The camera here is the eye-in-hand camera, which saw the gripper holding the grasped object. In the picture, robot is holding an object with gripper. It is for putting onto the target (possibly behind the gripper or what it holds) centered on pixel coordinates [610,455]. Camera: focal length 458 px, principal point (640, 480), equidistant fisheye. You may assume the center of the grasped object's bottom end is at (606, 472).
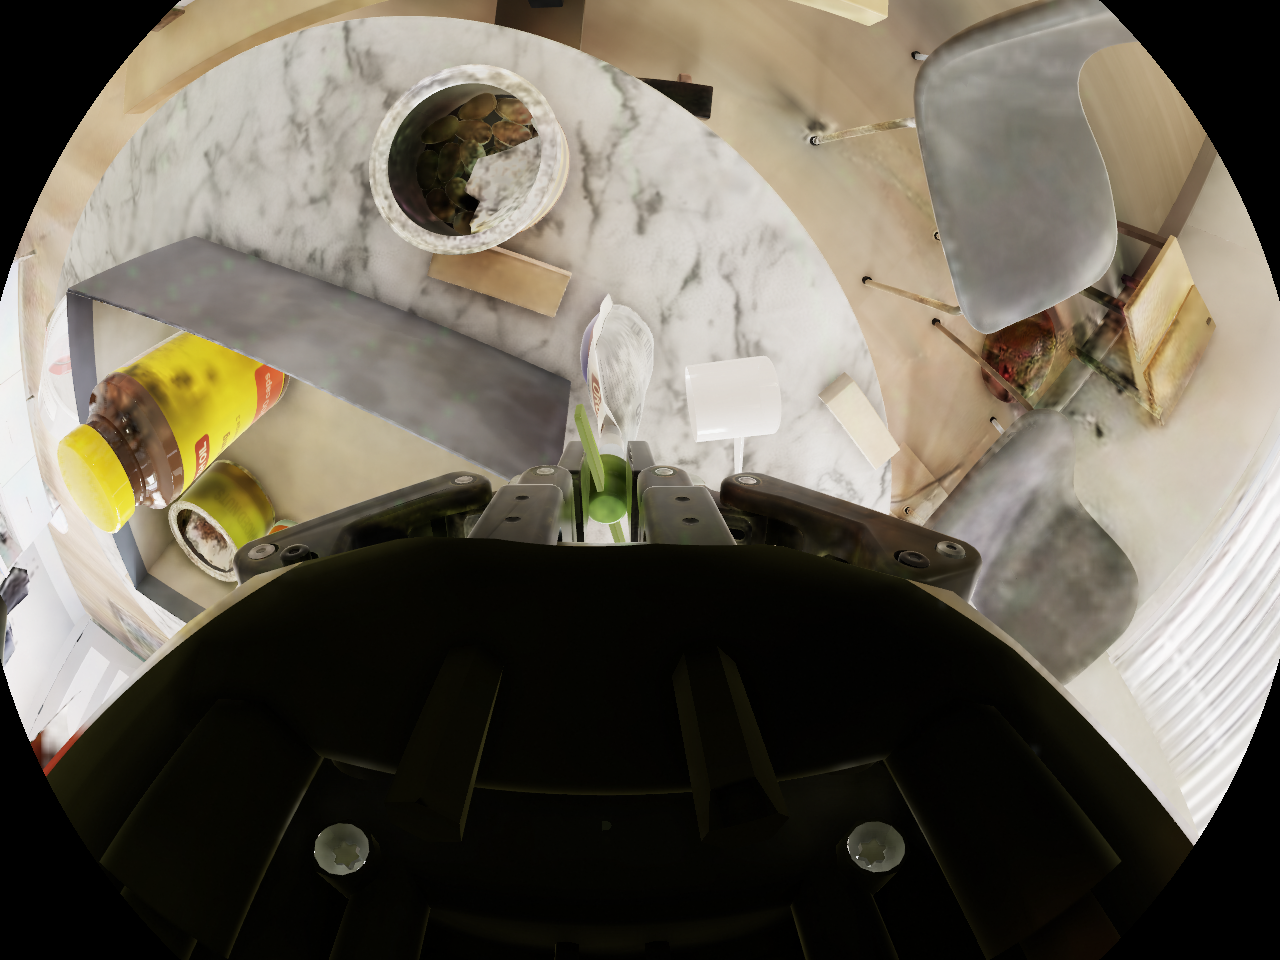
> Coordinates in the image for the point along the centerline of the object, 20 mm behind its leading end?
(605, 508)

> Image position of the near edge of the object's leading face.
(606, 451)

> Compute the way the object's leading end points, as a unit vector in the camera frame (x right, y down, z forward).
[-0.04, -0.58, 0.82]

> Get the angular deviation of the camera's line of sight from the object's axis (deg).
34 degrees

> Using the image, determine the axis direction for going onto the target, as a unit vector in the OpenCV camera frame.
[-0.06, -0.57, 0.82]

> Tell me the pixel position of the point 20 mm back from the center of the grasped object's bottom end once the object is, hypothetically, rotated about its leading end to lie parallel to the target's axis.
(606, 508)

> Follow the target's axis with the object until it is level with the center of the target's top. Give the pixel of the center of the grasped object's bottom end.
(606, 455)

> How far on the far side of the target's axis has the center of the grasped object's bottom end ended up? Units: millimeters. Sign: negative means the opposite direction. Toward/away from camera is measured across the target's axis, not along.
0

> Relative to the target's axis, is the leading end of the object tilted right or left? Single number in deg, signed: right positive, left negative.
1

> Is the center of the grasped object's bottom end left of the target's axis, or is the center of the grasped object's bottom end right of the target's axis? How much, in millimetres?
left, 2 mm
